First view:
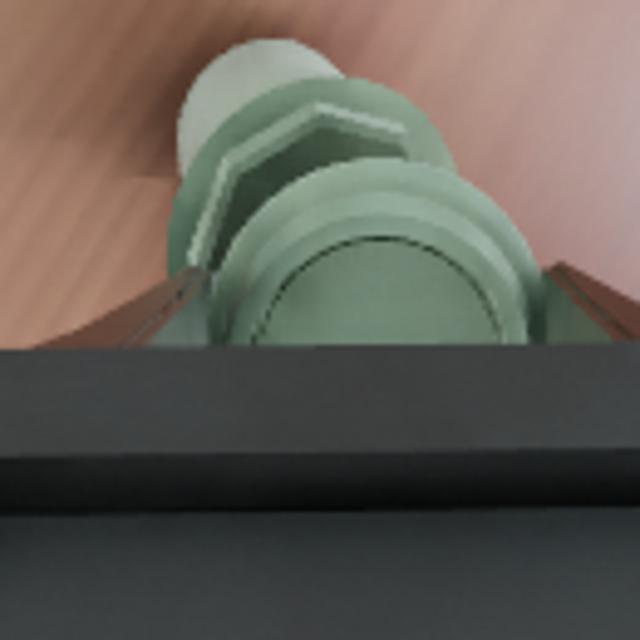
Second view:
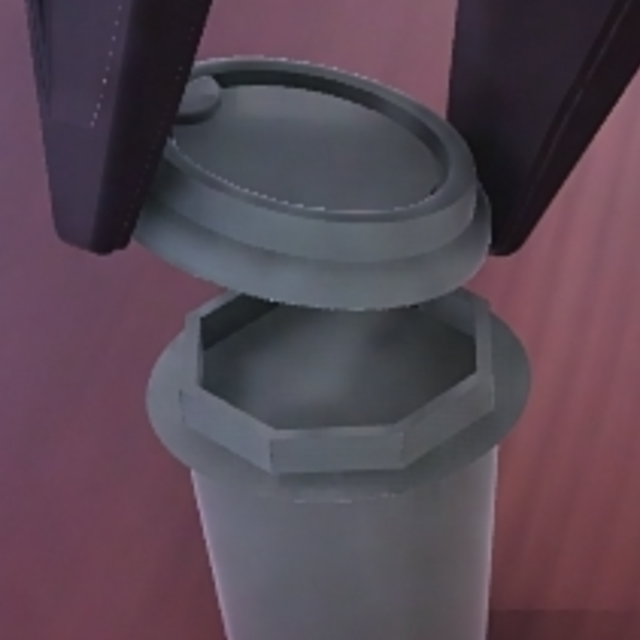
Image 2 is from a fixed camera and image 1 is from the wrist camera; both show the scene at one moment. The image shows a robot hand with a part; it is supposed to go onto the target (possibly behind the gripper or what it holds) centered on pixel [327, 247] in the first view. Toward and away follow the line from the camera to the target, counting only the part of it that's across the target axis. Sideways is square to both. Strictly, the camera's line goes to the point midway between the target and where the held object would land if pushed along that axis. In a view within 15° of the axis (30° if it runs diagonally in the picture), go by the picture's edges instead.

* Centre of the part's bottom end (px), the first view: (378, 332)
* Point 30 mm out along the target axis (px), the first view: (402, 392)
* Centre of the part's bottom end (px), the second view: (293, 206)
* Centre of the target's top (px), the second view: (336, 344)
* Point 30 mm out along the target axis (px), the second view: (314, 62)
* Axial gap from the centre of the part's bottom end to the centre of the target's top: 14.0 mm
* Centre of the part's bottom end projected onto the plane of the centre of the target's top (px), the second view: (303, 334)
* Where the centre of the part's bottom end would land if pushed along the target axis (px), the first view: (345, 269)
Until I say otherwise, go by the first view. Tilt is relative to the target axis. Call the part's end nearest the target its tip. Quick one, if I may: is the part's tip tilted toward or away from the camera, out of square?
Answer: Away
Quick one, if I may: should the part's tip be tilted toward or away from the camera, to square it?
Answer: Toward
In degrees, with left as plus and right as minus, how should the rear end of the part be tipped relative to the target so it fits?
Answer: -14°
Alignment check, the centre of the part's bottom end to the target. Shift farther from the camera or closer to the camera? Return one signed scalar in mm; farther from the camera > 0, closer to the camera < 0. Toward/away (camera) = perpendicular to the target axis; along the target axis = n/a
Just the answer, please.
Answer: -3.5
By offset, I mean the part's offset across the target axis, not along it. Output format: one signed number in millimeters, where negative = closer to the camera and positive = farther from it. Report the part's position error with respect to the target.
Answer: 3.5
